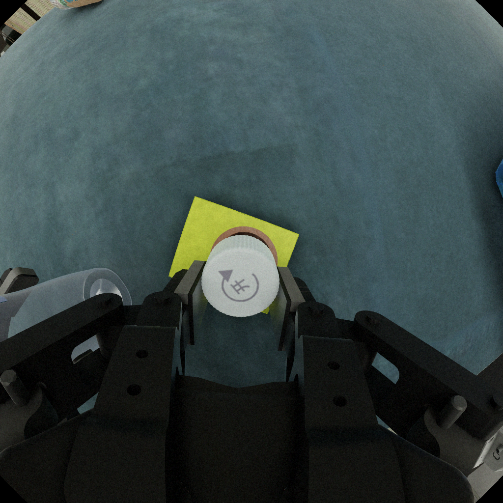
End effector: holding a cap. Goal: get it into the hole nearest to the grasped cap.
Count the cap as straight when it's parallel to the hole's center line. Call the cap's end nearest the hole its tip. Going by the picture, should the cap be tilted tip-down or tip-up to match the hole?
tip-down
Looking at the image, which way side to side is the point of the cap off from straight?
Left
